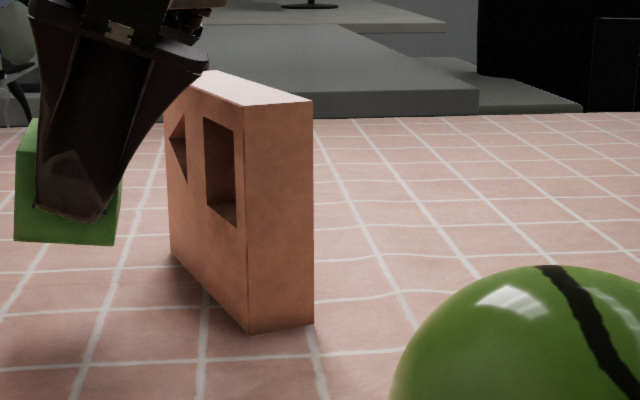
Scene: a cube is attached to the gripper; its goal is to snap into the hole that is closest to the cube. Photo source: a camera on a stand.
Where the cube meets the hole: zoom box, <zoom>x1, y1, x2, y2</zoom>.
<zoom>0, 20, 330, 350</zoom>
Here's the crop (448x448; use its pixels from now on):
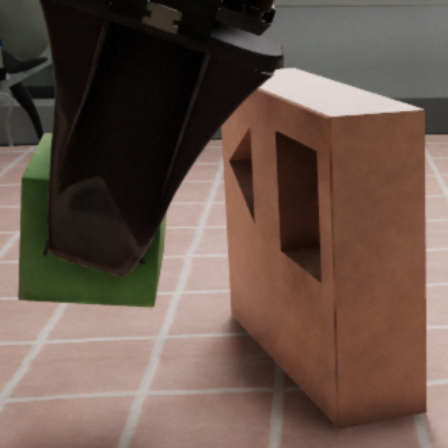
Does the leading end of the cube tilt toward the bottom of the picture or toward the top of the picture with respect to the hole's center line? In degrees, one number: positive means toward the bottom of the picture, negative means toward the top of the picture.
11.7
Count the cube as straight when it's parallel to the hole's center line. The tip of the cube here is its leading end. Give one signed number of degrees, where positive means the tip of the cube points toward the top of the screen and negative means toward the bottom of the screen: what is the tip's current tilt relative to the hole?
-11.7
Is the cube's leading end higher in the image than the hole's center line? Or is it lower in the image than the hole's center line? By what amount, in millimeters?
1.3 mm lower
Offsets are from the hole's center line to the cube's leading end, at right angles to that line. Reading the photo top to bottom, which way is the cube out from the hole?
Toward the bottom
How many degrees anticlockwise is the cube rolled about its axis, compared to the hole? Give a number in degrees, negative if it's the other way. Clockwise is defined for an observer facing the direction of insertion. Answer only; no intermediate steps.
-10.5
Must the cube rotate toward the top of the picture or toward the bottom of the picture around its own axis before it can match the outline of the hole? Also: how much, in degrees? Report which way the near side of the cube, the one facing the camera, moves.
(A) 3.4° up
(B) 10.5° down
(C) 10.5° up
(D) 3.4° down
C
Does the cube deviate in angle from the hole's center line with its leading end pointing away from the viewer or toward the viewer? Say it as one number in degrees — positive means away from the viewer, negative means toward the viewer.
-13.3
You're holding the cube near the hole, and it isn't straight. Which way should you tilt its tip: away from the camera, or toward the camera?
away
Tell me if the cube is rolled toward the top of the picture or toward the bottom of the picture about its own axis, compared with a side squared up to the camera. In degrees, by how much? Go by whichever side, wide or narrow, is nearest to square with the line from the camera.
23.6° down
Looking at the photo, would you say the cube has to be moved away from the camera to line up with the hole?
No
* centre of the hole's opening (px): [297, 204]
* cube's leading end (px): [163, 223]
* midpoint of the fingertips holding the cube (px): [91, 233]
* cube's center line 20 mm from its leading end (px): [87, 216]
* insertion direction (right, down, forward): [0.90, -0.12, 0.41]
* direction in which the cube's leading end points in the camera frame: [0.98, 0.09, 0.20]
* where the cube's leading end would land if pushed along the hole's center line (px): [289, 210]
